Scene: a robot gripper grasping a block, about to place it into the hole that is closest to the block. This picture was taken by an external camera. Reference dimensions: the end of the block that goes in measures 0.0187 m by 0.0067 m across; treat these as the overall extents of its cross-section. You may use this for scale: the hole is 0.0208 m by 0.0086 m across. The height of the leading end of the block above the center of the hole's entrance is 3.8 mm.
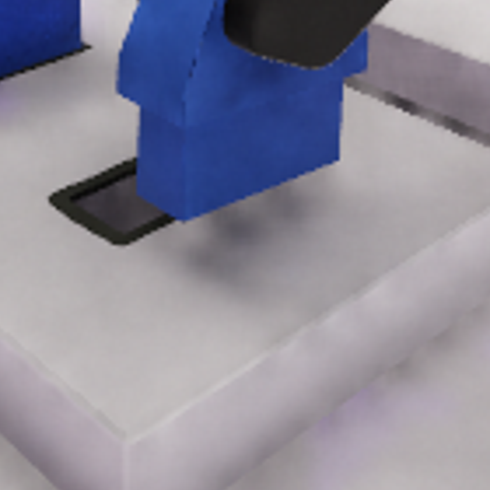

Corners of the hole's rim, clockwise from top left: (65, 198), (235, 121), (293, 150), (122, 235)
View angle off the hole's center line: 61 degrees
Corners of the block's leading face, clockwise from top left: (133, 194), (291, 136), (340, 160), (182, 223)
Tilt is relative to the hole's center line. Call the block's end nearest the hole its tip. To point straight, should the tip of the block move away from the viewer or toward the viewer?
away
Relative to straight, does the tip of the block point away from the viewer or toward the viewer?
toward
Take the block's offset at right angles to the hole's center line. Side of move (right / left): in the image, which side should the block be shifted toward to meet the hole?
Left
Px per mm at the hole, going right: 10.6
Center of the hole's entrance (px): (184, 173)
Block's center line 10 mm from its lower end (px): (246, 67)
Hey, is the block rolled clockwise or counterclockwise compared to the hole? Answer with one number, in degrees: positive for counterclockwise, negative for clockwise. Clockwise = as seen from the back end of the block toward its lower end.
-1
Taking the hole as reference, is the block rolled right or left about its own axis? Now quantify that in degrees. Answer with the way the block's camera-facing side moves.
Left, 1 degree
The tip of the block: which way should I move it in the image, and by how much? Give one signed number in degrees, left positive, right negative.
-3°
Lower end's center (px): (241, 176)
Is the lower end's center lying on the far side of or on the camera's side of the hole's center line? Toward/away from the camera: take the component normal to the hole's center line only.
Camera's side
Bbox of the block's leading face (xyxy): [133, 136, 340, 223]
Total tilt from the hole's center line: 5 degrees
